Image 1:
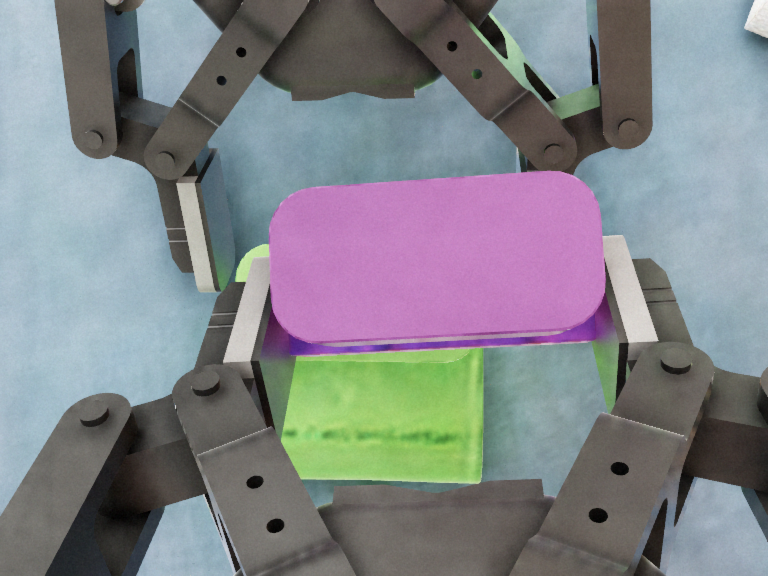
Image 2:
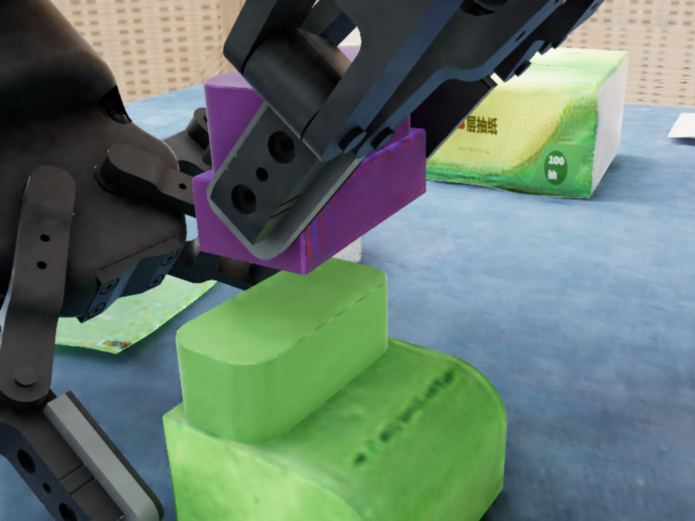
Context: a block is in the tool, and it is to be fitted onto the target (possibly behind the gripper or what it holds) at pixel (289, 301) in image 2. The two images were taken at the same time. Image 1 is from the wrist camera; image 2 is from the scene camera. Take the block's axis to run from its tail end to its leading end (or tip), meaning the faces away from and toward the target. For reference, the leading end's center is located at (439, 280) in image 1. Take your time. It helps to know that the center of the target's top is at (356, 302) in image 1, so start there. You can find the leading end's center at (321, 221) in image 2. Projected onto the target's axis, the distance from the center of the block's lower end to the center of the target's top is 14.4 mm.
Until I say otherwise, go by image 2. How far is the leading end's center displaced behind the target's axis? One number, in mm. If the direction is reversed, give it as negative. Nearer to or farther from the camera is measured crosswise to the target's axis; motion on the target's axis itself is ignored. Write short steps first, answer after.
Leading end at (321, 221), target at (289, 301)
Gap along the axis ≈ 14.4 mm
Pushed straight on, it lands at (323, 270)
Its miss has a component of 29.7 px away from the viewer
Scale that way ≈ 1.58 px/mm
Offset = 29.7 / 1.58 = 18.8 mm
Final answer: 18.8

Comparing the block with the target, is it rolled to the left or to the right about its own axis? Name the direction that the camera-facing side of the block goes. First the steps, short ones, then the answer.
Across its leading end, its midline runs from (273, 212) to (373, 231)
Matched to the target, that would run from (275, 211) to (371, 232)
So it's rolled about 4° to the right
Final answer: right

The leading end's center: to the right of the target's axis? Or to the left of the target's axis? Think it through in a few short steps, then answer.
Leading end at (321, 221), target at (289, 301)
Gap along the axis ≈ 14.4 mm
Pushed straight on, it lands at (323, 270)
Its miss has a component of 35.6 px to the right
Scale that way ≈ 3.79 px/mm
Offset = 35.6 / 3.79 = 9.4 mm
Final answer: right

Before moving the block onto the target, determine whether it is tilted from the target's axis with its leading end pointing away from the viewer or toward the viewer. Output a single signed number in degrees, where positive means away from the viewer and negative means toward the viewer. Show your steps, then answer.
If it were straight, the block would be seen about 70° from end-on
It's seen about 69° from end-on
Its tail end leans 70 - 69 = 1° toward the viewer, so its leading end points away from the viewer
Final answer: 1
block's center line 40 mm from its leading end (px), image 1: (432, 259)
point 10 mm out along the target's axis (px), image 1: (352, 299)
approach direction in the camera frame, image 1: [0.08, 0.09, 0.99]
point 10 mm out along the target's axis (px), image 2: (287, 265)
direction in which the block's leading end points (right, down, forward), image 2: [0.03, 0.92, 0.40]
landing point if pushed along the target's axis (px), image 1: (440, 285)

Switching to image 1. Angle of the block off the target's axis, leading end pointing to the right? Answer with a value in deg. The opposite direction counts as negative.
1
